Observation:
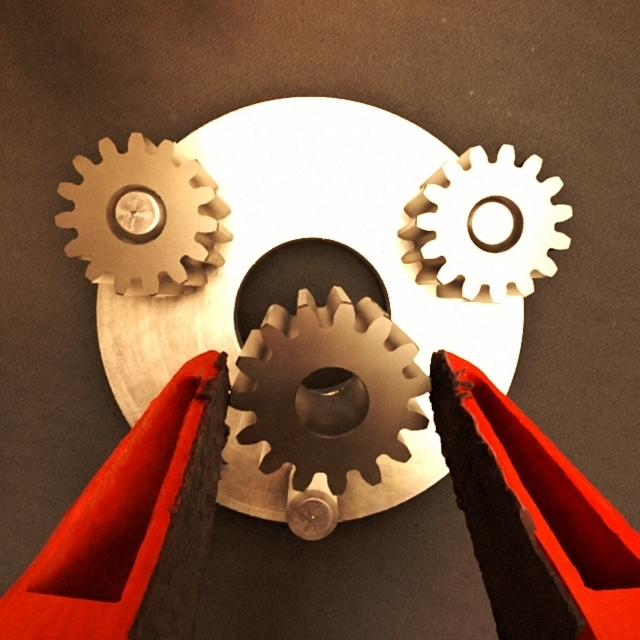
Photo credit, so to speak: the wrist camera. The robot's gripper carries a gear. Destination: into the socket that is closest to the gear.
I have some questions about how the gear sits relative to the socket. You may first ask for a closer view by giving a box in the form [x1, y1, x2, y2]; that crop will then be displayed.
[90, 180, 480, 570]
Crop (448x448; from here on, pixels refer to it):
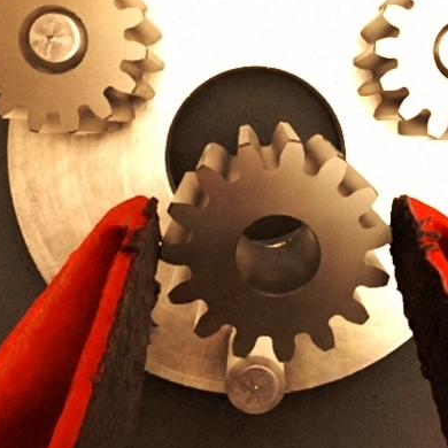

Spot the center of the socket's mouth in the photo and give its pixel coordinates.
[256, 156]

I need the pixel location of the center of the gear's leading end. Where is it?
[270, 214]

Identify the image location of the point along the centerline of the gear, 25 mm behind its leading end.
[277, 255]

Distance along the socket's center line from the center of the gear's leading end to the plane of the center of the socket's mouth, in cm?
Hard to tell when looking along the axis: roughly 1.7 to 3.3 cm. A look from the side would settle it.

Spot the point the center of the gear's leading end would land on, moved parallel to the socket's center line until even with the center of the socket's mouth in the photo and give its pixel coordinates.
[266, 198]

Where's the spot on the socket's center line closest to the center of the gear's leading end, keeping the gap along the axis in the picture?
[258, 163]

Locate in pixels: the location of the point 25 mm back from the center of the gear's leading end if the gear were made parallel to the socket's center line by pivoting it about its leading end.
[276, 237]

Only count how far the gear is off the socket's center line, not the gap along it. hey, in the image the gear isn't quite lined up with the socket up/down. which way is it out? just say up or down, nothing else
down

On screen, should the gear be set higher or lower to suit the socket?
higher

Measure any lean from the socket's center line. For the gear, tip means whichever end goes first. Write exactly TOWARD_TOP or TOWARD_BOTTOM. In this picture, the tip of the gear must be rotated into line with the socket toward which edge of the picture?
TOWARD_BOTTOM

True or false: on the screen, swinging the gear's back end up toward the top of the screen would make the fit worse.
False
